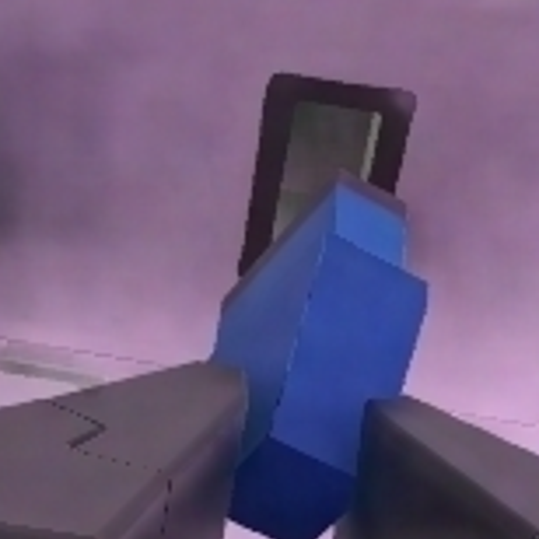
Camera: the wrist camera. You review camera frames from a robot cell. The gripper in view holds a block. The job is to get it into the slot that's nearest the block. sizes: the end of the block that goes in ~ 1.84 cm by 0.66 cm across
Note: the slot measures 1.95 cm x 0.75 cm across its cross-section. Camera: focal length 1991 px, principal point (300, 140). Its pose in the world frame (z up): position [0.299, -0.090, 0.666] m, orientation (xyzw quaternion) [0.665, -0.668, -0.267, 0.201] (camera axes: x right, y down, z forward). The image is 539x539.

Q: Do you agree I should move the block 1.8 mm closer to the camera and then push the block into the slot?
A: Not yet. That move goes the wrong way. Roll the block 24 degrees counterclockwise, as seen from its tail end. Shift the block 1.8 mm farther from the camera. Then push it straight in.
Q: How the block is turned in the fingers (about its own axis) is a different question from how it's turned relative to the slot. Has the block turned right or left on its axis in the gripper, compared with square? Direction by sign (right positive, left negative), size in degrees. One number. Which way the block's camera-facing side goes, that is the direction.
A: 23
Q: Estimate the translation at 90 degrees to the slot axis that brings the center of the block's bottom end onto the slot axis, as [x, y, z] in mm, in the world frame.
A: [-1.8, 0.0, 0.0]
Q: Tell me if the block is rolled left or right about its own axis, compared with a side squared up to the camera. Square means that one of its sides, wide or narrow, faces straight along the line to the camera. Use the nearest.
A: Right
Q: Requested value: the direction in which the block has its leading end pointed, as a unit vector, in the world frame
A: [0.02, 0.01, -1.00]
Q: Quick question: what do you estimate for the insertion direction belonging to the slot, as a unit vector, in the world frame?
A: [0.00, 0.00, -1.00]
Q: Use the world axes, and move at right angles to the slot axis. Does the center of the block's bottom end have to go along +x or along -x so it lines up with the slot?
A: -x
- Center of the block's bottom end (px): (312, 252)
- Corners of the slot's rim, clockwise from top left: (295, 98), (384, 113), (347, 281), (265, 267)
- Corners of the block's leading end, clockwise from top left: (339, 166), (408, 203), (286, 333), (221, 300)
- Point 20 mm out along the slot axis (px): (302, 356)
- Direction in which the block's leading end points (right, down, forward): [0.08, -0.64, 0.77]
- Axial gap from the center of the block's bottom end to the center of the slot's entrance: 9.8 mm
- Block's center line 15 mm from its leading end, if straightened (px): (296, 383)
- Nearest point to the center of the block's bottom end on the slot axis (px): (313, 269)
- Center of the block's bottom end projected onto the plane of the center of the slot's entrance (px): (321, 177)
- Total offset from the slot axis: 1.8 mm
